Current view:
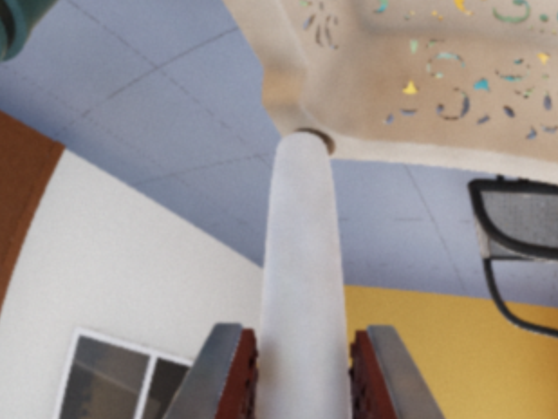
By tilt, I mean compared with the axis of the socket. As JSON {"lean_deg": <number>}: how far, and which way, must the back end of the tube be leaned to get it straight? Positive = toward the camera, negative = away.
{"lean_deg": -24}
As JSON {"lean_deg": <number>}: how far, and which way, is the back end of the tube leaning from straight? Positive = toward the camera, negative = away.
{"lean_deg": 24}
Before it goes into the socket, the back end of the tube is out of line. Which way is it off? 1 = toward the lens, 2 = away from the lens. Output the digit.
1
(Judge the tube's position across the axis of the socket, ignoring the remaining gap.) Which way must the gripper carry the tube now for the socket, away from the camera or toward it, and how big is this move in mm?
Away from the camera, 10.3 mm.
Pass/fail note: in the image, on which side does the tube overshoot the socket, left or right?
Left
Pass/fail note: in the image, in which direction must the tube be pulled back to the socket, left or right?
Right
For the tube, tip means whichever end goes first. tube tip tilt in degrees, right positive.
-10
